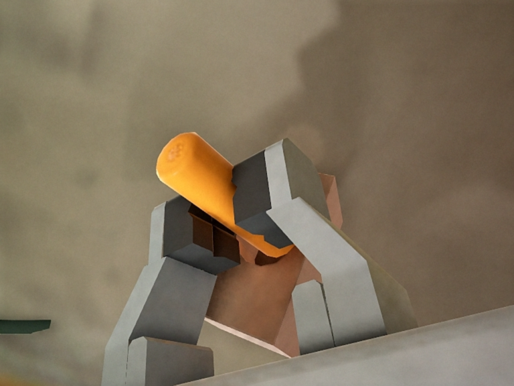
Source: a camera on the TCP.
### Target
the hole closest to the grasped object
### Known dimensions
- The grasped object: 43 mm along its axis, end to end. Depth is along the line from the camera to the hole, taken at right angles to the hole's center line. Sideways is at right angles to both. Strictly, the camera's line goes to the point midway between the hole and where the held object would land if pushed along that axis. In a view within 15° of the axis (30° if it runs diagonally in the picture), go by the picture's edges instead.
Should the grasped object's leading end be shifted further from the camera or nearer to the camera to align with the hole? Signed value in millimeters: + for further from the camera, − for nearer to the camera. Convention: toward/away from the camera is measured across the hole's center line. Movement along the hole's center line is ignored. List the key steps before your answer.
Leading end at (282, 238), hole at (264, 236)
Gap along the axis ≈ 2.5 mm
Pushed straight in, it lands at (284, 241)
Its miss has a component of 14.1 px nearer to the camera
Scale that way ≈ 3.06 px/mm
Offset = 14.1 / 3.06 = 4.6 mm
Answer: +4.6
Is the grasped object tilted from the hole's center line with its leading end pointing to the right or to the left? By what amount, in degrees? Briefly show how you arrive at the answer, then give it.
Leading end at (282, 238)
30 mm back along its center line: (213, 184)
If it were straight, that would be at (254, 186)
The difference has a component of 34.4 px to the left
At about 4.36 px/mm, that's 34.4 / 4.36 = 7.9 mm
Its tail end leans asin(7.9 / 30) = 15° that way, so its leading end points to the right
Answer: 15° right
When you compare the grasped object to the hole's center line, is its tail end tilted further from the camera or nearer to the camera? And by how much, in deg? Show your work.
Leading end at (282, 238)
30 mm back along its center line: (213, 184)
If it were straight, that would be at (254, 186)
The difference has a component of 27.5 px further from the camera
At about 3.52 px/mm, that's 27.5 / 3.52 = 7.8 mm
Its tail end leans asin(7.8 / 30) = 15° that way, so its leading end points nearer to the camera
Answer: 15° further
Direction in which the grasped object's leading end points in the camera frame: [0.58, 0.50, 0.64]
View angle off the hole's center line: 27°
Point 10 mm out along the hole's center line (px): (255, 222)
